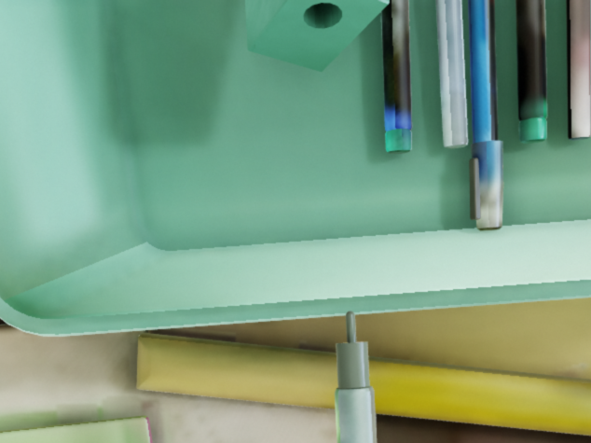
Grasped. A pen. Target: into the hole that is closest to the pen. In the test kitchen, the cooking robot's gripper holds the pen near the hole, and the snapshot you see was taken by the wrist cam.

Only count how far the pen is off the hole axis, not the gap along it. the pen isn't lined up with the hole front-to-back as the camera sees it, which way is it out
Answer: forward, toward the camera
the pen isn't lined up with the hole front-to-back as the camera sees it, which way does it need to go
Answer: back, away from the camera
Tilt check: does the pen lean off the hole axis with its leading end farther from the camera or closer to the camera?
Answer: Closer
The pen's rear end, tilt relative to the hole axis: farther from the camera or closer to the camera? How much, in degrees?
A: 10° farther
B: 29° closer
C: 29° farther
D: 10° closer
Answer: A
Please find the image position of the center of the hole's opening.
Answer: (322, 16)
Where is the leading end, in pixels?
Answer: (350, 310)
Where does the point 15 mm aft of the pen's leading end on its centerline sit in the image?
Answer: (353, 374)
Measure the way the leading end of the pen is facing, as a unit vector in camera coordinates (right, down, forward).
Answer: [-0.05, -1.00, -0.04]
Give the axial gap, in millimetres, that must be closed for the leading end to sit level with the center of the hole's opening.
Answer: 79.3 mm
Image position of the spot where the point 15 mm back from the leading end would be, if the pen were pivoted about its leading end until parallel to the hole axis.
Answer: (354, 373)
